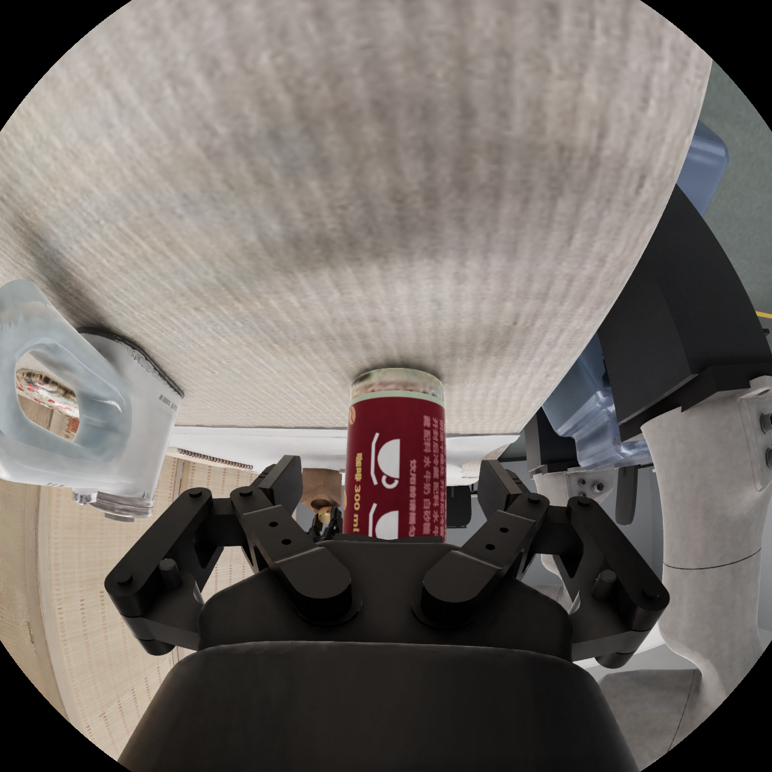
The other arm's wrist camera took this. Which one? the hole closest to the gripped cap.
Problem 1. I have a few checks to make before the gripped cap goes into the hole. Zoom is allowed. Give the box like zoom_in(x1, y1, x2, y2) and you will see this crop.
zoom_in(280, 440, 380, 540)
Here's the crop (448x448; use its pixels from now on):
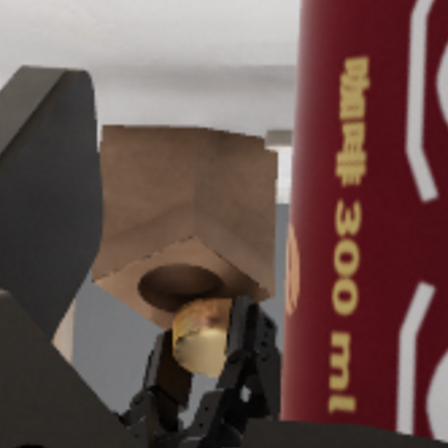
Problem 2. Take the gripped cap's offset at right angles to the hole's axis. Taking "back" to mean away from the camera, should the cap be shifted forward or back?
forward
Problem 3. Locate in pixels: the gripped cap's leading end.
[215, 322]
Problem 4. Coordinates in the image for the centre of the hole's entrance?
[182, 289]
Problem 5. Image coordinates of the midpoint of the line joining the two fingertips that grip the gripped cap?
[212, 334]
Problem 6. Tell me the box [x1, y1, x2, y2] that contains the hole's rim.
[137, 264, 226, 313]
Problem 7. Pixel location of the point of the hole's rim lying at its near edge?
[181, 264]
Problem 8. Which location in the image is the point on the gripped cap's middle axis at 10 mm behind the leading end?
[215, 339]
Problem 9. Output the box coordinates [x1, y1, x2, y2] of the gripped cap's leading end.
[172, 297, 258, 346]
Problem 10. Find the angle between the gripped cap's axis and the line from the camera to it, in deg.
54
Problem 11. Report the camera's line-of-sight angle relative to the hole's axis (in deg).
56
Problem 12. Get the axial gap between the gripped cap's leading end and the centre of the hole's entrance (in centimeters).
0.5
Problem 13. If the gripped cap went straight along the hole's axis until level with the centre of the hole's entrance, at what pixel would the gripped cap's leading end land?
[215, 313]
